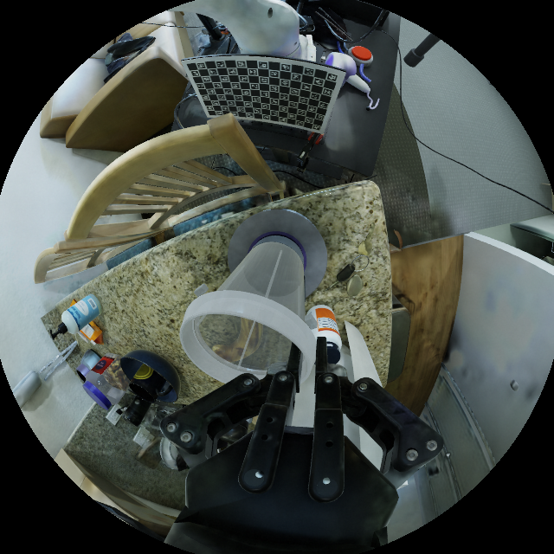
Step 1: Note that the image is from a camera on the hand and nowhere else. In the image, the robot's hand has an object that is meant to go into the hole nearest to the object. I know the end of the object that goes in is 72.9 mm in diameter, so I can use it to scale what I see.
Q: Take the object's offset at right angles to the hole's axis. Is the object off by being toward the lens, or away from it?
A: Toward the lens, 4 mm.
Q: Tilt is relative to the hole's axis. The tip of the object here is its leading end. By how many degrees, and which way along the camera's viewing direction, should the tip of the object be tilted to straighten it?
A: 10° away from the camera
